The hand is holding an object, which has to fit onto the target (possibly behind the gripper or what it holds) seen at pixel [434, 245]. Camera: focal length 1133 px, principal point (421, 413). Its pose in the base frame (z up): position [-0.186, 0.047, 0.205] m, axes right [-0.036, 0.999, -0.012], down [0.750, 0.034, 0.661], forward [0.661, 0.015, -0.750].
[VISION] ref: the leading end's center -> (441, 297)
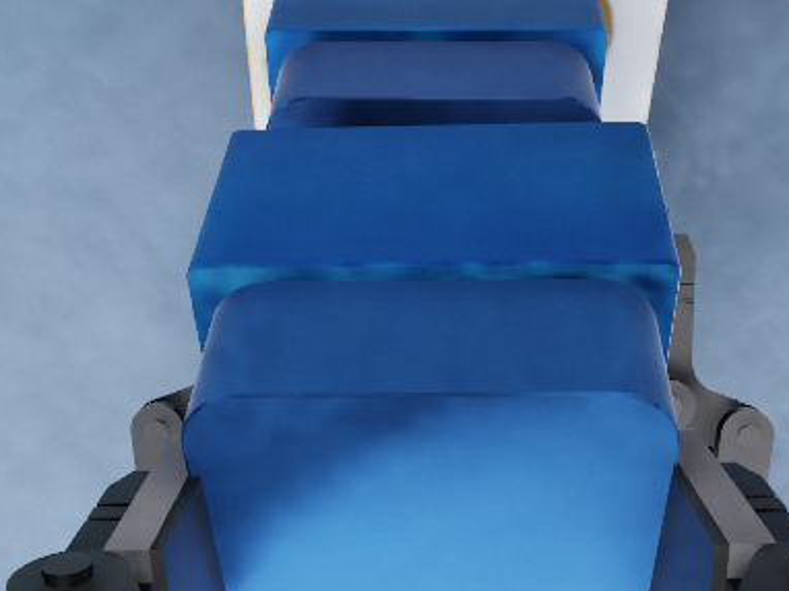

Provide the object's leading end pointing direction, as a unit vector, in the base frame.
[-0.01, 0.02, -1.00]

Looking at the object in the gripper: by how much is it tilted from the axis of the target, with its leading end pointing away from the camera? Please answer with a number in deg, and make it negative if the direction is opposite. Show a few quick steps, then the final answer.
If it were straight, the object would be seen about 36° from end-on
It's seen about 36° from end-on
Its tail end leans 36 - 36 = 0°
Answer: 0

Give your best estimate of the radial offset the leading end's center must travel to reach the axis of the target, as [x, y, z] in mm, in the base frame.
[3.1, -1.2, 0.0]

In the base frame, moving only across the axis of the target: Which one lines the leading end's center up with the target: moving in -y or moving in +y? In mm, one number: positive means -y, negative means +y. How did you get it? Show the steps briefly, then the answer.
Move right ≈ -1.3 mm, along [-0.04, 1.00, 0.00]
Move away from the camera ≈ 3.0 mm, along [1.00, 0.04, 0.00]
y: -1.3 × 1.0 + 3.0 × 0.04 = -1.2 mm
Answer: 1.2

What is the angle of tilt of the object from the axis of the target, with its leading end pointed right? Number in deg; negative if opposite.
1

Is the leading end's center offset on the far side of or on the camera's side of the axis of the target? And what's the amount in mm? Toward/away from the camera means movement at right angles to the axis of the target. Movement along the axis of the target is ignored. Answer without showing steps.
3.0 mm to the camera's side

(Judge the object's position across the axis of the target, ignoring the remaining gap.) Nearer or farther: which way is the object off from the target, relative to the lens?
Nearer

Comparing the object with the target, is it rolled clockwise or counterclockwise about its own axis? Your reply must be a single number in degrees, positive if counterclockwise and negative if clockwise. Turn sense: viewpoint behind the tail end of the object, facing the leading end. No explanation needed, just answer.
1
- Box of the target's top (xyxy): [257, 95, 611, 369]
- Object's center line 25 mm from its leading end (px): (438, 393)
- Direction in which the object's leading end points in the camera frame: [0.03, -0.67, 0.74]
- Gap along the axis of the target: 20.7 mm
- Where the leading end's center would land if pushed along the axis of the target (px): (441, 231)
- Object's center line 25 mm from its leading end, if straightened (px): (441, 392)
